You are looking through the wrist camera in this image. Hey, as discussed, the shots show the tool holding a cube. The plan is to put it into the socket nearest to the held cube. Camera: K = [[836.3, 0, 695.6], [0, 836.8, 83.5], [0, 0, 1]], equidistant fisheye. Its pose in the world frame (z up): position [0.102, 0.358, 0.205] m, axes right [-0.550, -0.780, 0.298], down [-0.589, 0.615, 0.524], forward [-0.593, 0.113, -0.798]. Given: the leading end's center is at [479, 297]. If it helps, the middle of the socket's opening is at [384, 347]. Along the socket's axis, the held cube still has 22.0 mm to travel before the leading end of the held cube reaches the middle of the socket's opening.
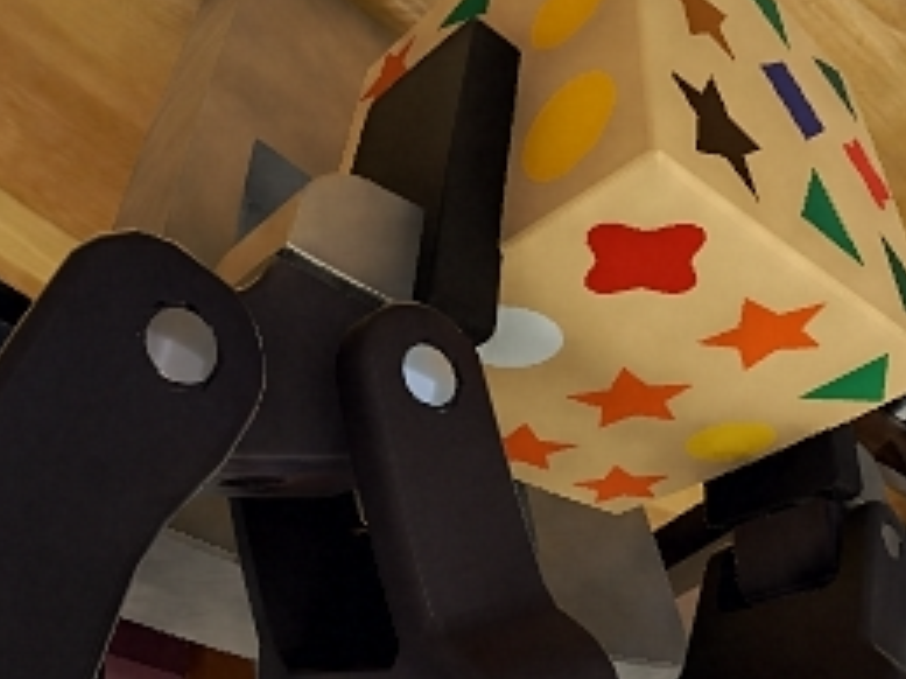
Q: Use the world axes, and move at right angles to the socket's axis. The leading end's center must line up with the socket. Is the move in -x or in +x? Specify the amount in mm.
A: 0 mm
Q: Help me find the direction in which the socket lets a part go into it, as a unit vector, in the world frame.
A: [0.00, 1.00, 0.00]
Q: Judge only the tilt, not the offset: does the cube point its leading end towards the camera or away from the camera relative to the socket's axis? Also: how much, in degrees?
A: away, 14 deg
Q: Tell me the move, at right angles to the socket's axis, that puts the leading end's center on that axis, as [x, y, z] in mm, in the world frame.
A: [0.3, 0.0, -4.1]
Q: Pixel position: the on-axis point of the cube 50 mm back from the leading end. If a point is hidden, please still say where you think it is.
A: [744, 131]
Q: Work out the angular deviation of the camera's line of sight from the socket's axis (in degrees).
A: 56 deg
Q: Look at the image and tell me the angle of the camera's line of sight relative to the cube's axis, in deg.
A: 49 deg
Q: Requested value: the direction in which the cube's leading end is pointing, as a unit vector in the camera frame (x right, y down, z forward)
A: [-0.78, 0.53, 0.34]
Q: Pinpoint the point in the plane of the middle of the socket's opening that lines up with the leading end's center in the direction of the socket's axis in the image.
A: [386, 367]
